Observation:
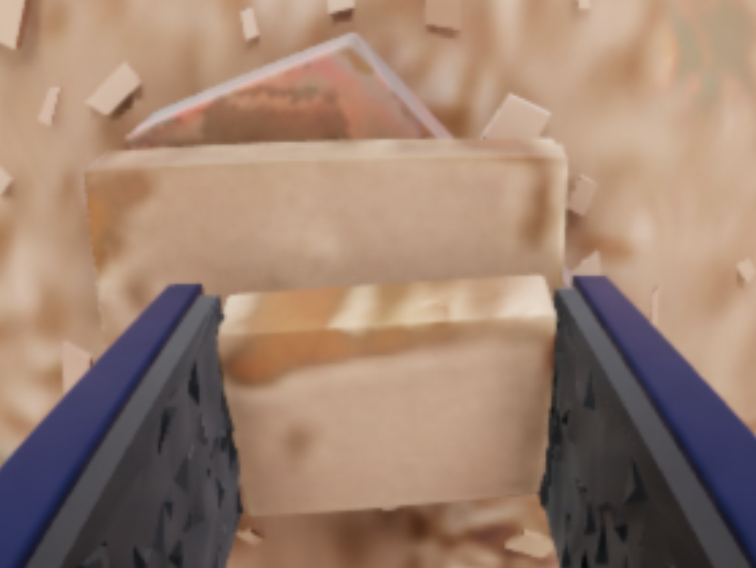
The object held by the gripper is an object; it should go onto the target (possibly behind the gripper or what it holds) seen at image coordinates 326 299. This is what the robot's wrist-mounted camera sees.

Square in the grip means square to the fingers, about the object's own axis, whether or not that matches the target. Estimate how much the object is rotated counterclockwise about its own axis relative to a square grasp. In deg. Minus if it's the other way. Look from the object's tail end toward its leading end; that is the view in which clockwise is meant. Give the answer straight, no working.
3

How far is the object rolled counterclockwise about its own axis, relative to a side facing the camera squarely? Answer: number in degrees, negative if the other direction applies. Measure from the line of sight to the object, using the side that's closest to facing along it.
4

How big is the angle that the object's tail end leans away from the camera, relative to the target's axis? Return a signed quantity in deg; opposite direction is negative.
5

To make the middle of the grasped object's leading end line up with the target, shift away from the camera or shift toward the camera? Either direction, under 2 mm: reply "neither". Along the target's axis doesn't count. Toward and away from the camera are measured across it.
Toward

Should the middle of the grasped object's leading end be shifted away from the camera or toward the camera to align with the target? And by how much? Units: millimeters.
5.3 mm toward
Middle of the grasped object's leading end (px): (390, 380)
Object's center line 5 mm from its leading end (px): (390, 407)
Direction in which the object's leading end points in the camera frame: [-0.02, -0.53, 0.85]
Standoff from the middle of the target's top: 8.3 mm
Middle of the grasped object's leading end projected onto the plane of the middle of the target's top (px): (390, 346)
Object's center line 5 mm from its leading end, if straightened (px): (390, 404)
